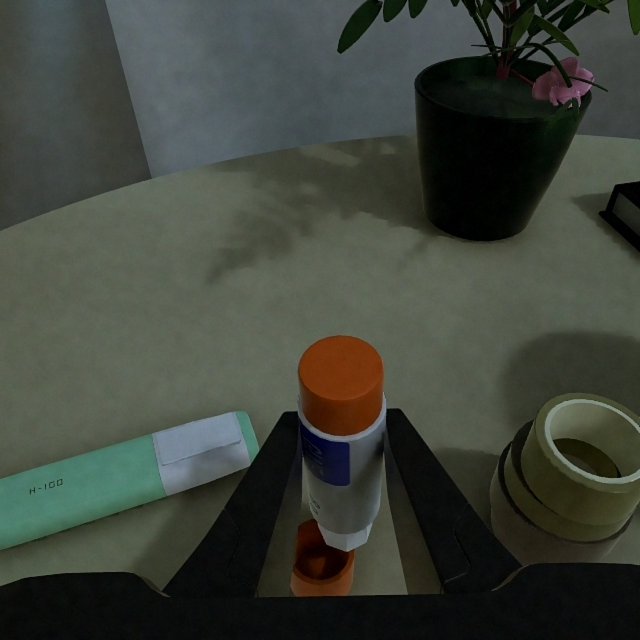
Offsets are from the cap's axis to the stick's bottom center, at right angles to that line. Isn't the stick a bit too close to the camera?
No
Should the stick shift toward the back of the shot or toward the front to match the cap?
Toward the front
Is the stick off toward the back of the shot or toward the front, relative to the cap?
Toward the back
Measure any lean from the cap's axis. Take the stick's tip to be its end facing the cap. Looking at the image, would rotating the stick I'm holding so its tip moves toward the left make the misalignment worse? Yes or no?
No
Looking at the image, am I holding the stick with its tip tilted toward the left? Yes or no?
No
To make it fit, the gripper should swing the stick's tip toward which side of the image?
Left
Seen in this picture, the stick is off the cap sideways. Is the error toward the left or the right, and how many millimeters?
Toward the right, 7.7 mm
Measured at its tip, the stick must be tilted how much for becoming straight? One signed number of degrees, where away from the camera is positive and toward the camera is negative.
-3°
